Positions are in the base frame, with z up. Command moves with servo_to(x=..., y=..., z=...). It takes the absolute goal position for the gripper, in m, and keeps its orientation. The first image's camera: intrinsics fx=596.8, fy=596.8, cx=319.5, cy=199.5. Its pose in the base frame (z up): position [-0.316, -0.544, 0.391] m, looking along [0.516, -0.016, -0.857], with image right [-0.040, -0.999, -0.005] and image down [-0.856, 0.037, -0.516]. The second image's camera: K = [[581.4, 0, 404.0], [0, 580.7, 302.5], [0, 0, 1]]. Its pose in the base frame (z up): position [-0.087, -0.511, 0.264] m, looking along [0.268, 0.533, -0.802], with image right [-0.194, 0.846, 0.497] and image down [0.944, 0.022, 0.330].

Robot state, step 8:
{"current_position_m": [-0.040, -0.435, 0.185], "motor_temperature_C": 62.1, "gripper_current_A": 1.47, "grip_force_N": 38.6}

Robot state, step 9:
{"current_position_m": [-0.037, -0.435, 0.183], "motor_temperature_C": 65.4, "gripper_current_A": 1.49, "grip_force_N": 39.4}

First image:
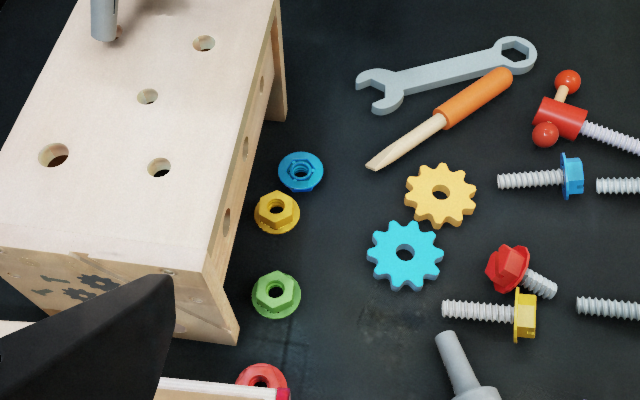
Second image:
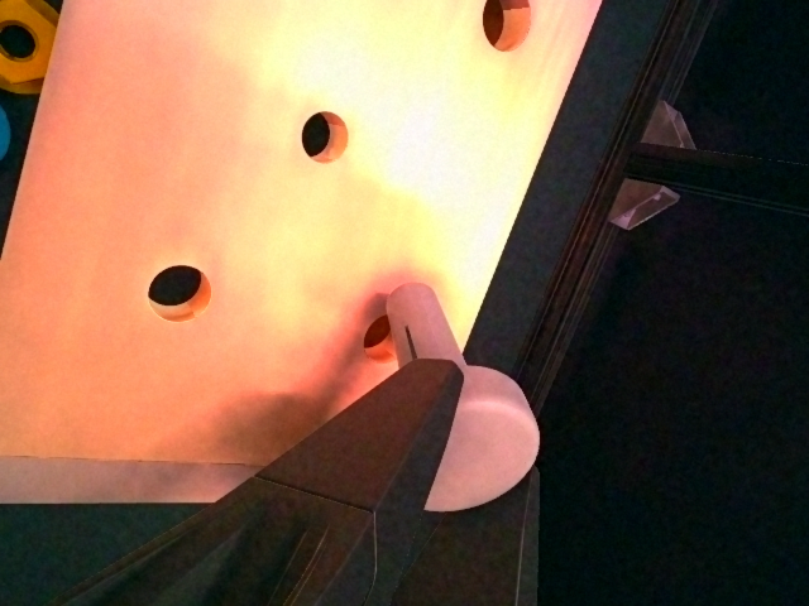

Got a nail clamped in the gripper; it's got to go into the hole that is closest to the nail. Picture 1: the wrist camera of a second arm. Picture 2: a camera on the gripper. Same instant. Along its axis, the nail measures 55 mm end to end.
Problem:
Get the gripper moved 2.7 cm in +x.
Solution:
servo_to(x=-0.010, y=-0.435, z=0.183)

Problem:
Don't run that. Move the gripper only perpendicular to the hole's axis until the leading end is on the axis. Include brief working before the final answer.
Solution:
Now at [-0.037, -0.435, 0.183]
Move by [0.015, 0.002, 0.000]
x: -0.037 + 0.015 = -0.022
y: -0.435 + 0.002 = -0.433
z: 0.183 + 0.000 = 0.183
So: servo_to(x=-0.022, y=-0.433, z=0.183)

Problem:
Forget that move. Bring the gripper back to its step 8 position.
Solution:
servo_to(x=-0.040, y=-0.435, z=0.185)
